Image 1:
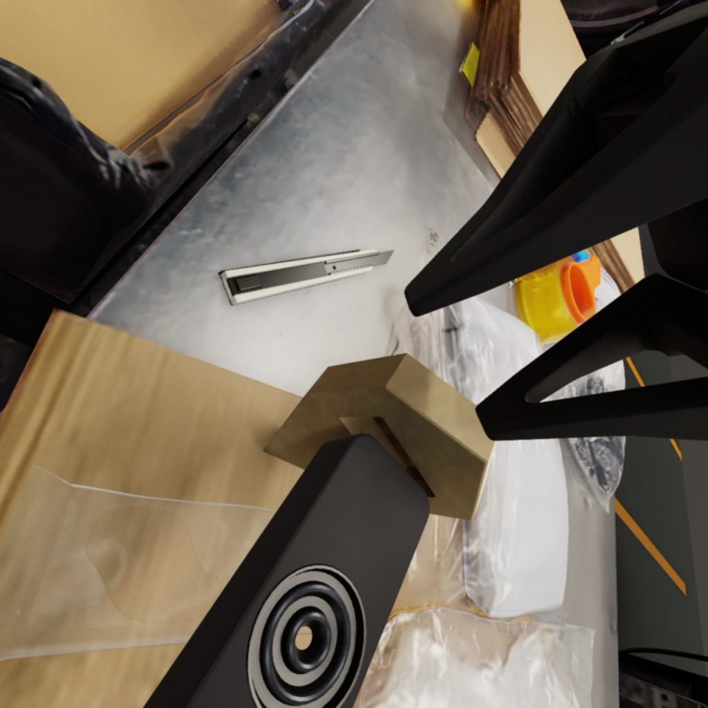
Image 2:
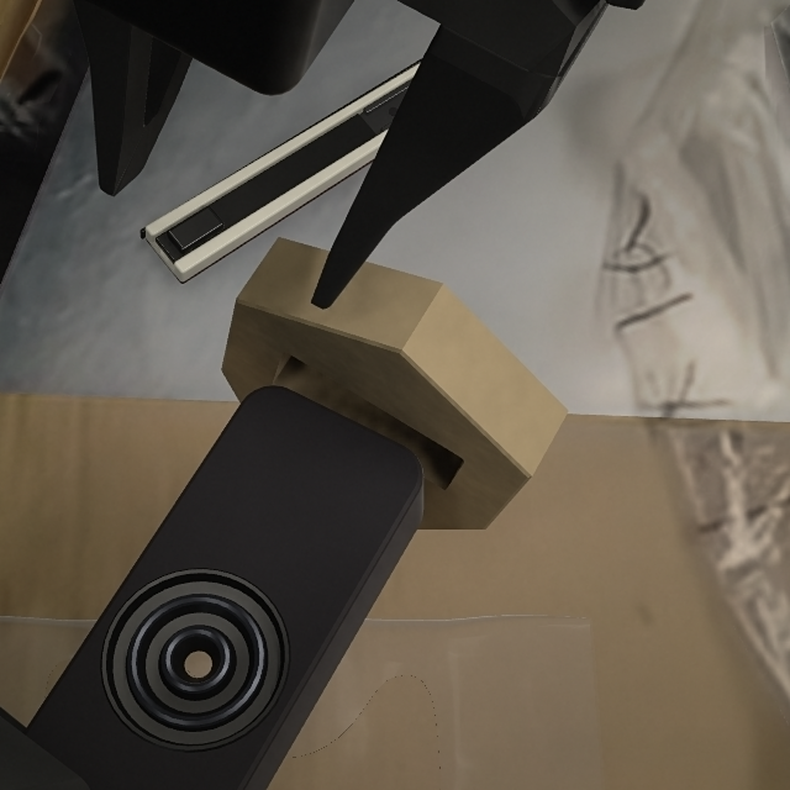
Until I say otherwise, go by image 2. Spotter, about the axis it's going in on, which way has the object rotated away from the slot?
Counterclockwise

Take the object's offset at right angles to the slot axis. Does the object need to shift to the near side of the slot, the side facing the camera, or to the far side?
far

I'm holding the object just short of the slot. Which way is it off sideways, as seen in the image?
Left.

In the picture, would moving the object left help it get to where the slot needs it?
No
